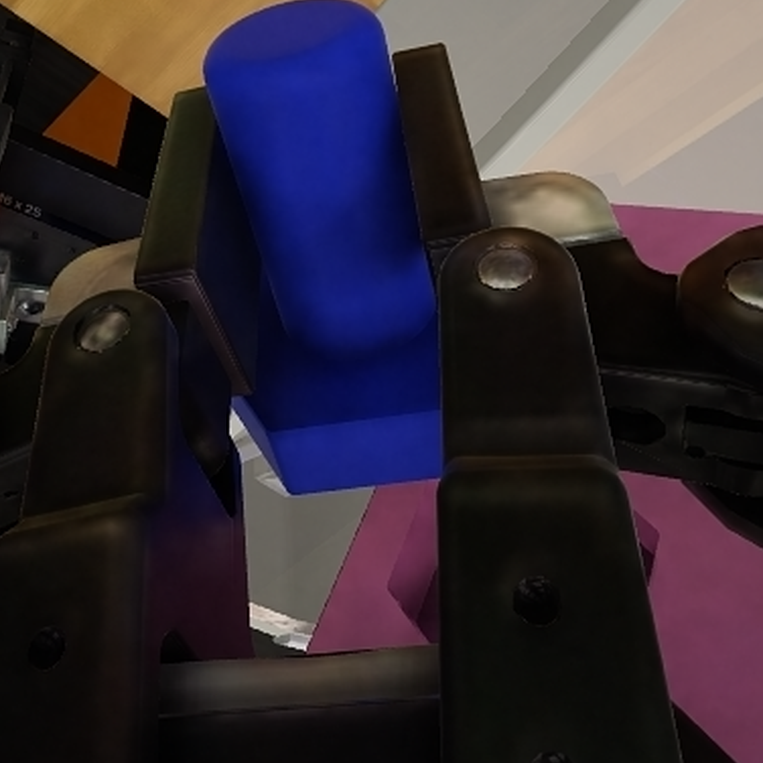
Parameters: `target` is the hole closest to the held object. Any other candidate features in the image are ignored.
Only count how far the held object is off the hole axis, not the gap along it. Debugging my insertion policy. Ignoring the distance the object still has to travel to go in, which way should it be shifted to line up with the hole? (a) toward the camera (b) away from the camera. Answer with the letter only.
a
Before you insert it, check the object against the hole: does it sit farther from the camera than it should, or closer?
Farther
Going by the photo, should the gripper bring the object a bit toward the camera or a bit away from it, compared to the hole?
A bit toward the camera, 7 mm.
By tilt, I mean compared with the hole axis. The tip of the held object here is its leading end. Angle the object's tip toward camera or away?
away
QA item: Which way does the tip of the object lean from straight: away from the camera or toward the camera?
The tip leans 4° toward the camera.
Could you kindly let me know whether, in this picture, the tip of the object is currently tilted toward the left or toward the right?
The tip is tilted toward the left.
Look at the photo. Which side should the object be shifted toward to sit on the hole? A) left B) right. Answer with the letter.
B
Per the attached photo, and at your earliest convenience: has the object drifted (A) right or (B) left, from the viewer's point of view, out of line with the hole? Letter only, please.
B
